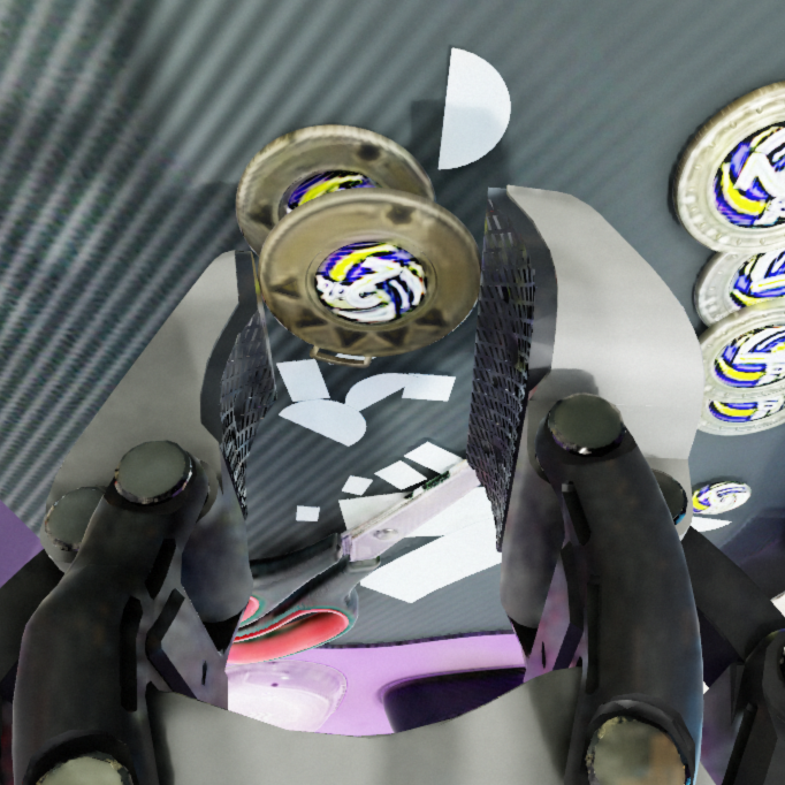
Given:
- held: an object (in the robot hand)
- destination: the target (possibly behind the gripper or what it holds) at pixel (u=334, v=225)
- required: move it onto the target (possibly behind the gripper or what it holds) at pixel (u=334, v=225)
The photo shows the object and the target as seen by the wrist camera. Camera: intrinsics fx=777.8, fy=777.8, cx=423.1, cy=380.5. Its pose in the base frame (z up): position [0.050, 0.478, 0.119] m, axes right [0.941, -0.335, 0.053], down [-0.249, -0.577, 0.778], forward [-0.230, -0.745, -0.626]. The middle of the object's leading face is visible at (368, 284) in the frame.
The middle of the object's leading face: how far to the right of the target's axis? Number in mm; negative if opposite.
6
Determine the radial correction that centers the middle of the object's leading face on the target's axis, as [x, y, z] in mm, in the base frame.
[-7.0, -0.4, 0.0]
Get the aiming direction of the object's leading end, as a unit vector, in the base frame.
[0.00, 0.00, -1.00]
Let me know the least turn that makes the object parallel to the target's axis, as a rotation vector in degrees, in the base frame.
[0, 0, 0]
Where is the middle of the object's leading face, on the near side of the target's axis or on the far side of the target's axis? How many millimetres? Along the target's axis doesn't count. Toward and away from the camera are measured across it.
near side, 3 mm
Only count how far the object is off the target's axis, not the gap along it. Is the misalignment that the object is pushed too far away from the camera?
No
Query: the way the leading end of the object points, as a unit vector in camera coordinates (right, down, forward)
[-0.05, -0.78, 0.63]
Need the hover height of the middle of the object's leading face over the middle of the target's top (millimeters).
19 mm
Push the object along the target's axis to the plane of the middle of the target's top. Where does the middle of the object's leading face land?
(367, 212)
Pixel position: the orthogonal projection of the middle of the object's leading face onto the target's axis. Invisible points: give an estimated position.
(332, 296)
